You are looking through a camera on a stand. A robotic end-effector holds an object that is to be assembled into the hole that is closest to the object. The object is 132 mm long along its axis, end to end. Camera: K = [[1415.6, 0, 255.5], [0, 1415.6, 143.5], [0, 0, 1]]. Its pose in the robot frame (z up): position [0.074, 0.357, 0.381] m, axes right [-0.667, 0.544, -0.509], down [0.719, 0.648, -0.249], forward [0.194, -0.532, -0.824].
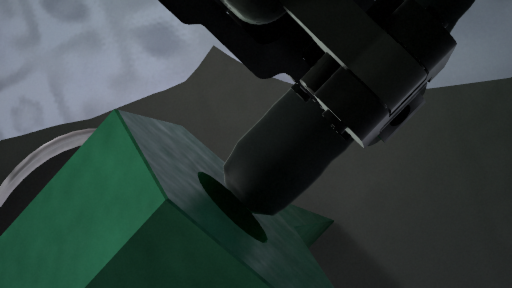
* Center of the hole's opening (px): (232, 206)
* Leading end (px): (239, 198)
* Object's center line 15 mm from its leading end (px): (280, 156)
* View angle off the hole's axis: 76°
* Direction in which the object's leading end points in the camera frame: [-0.70, 0.71, 0.08]
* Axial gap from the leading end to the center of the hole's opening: 1.3 mm
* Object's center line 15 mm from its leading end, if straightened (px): (278, 156)
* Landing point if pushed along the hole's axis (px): (235, 201)
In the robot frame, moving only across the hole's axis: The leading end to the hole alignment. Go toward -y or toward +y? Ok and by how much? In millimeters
3.5 mm +y
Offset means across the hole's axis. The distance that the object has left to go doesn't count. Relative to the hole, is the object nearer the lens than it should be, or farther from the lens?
Farther
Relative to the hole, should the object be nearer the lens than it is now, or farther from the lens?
Nearer
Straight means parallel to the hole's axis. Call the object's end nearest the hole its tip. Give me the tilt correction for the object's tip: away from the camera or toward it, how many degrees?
Away from the camera, 7°
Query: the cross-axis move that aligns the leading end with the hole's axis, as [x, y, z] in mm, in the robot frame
[0.0, 3.5, 5.1]
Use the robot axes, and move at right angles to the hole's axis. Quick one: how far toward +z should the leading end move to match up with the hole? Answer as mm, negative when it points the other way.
+5.1
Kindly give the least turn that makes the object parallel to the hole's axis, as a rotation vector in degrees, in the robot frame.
[0, 7, -2]
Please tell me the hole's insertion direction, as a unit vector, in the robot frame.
[1.00, 0.00, 0.00]
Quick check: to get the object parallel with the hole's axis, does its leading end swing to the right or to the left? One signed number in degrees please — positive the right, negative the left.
+2
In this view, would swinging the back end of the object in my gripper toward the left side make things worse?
No
